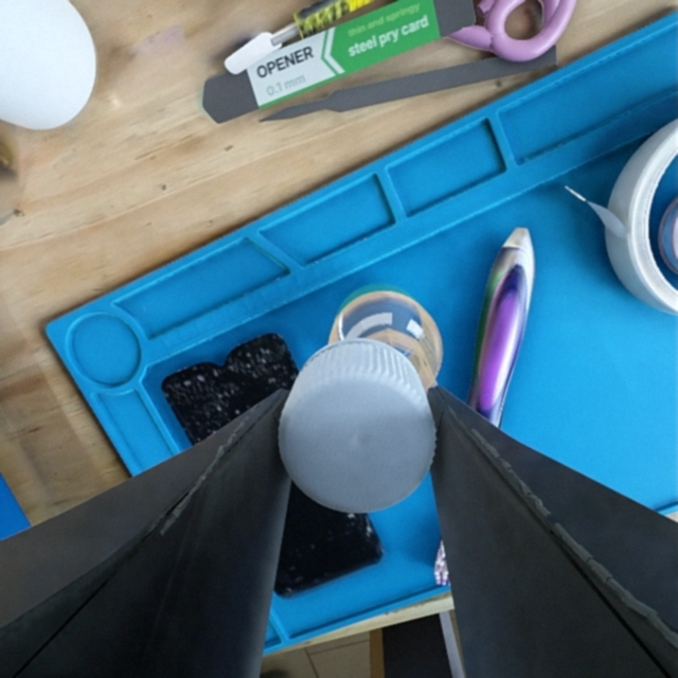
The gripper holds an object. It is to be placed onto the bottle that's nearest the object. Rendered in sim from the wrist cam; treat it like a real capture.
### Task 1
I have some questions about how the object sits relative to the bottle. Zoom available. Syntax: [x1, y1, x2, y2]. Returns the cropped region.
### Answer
[220, 280, 460, 520]
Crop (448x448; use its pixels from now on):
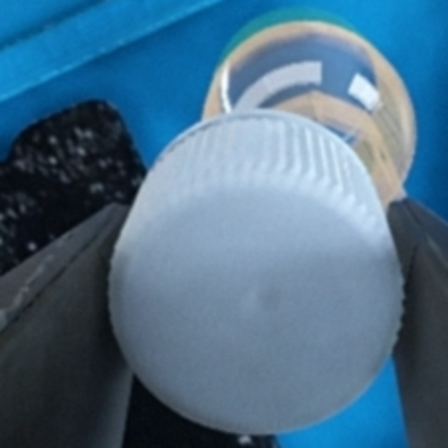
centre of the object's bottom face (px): (258, 225)
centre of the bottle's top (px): (321, 196)
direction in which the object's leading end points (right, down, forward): [0.06, -0.24, 0.97]
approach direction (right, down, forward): [0.05, -0.21, 0.98]
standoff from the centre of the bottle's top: 22.9 mm
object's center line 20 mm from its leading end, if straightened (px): (257, 291)
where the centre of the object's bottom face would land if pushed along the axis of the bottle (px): (258, 174)
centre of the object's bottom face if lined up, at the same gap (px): (333, 251)
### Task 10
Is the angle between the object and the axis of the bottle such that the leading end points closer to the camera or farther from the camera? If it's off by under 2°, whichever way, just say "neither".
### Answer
neither
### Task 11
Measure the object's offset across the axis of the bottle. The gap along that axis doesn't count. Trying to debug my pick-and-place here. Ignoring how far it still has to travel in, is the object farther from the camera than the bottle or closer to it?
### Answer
Closer
